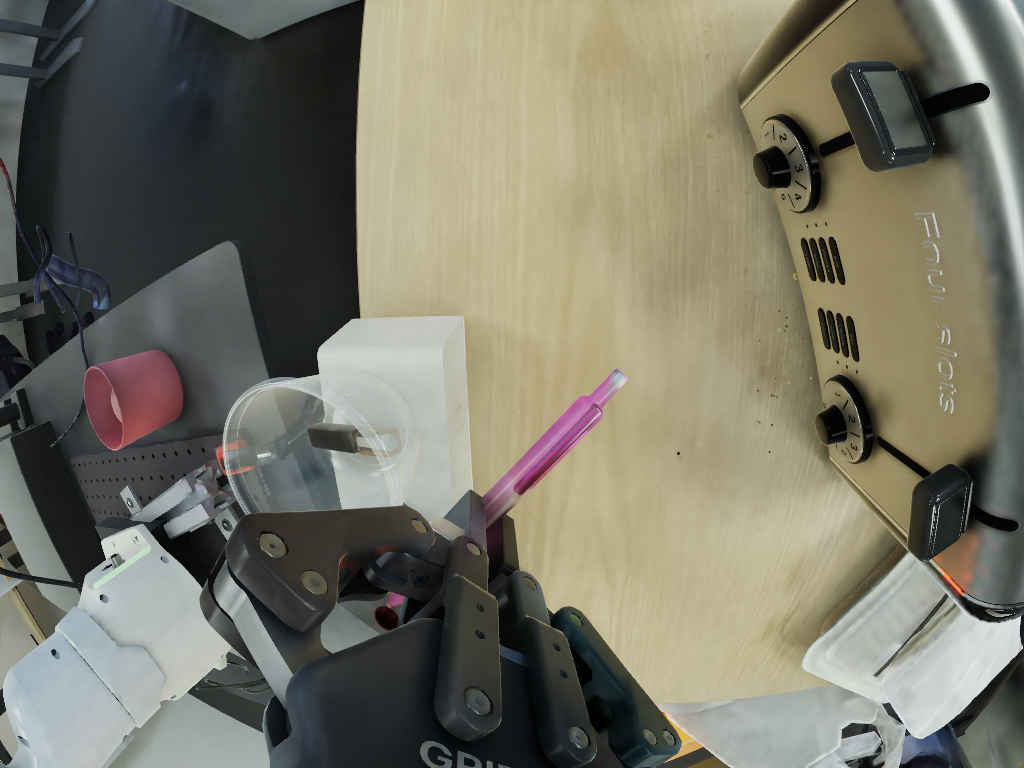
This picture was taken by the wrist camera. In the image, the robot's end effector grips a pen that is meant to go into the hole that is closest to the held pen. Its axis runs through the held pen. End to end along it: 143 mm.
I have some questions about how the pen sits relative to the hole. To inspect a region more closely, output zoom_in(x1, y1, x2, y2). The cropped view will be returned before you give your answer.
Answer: zoom_in(340, 560, 440, 660)
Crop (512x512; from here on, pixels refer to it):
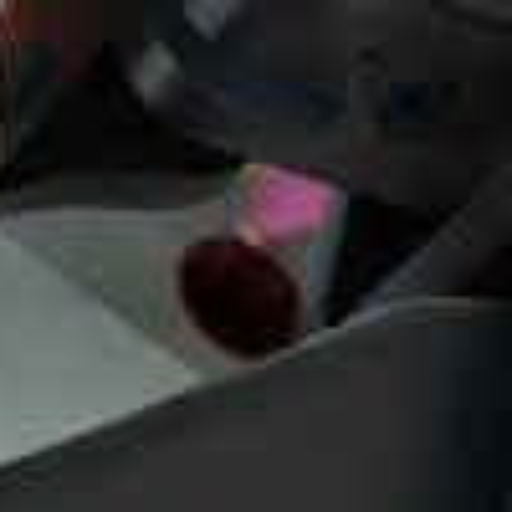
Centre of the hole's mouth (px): (243, 299)
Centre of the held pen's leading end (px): (249, 233)
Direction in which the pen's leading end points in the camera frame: [-0.65, 0.72, 0.23]
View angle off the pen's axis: 45°
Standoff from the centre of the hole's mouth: 3 mm
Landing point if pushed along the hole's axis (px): (231, 248)
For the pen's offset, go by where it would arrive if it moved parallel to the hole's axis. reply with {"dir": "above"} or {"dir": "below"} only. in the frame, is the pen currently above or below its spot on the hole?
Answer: {"dir": "above"}
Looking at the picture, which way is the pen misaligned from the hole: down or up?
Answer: Up
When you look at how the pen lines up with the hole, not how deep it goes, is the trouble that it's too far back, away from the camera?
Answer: Yes
